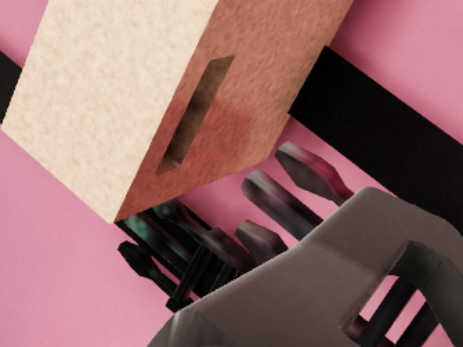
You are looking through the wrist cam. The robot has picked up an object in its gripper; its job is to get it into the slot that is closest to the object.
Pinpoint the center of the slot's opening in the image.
(193, 116)
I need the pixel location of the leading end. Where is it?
(248, 178)
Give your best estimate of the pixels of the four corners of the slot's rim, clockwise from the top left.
(209, 60), (236, 54), (179, 167), (152, 177)
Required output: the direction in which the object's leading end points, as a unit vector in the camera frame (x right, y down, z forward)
[-0.75, -0.60, 0.28]
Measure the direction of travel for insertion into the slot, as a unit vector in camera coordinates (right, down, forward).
[-0.75, -0.60, 0.30]
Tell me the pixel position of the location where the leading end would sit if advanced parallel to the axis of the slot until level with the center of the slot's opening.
(163, 110)
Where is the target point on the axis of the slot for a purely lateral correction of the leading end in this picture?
(273, 180)
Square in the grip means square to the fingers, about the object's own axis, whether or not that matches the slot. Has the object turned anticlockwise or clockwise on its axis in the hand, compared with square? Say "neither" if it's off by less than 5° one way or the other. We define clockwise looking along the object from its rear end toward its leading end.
anticlockwise
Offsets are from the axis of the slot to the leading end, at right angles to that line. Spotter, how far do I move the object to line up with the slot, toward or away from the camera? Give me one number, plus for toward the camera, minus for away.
-11 mm
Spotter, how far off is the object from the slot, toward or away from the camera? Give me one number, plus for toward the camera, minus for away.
+11 mm
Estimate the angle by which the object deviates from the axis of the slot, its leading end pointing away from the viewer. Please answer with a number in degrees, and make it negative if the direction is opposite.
-1
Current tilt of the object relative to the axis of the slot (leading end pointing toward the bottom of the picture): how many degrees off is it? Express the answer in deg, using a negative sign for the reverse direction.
0
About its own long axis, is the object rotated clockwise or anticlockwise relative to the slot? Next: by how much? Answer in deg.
7° anticlockwise
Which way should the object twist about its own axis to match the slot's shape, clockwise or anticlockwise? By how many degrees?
7° clockwise
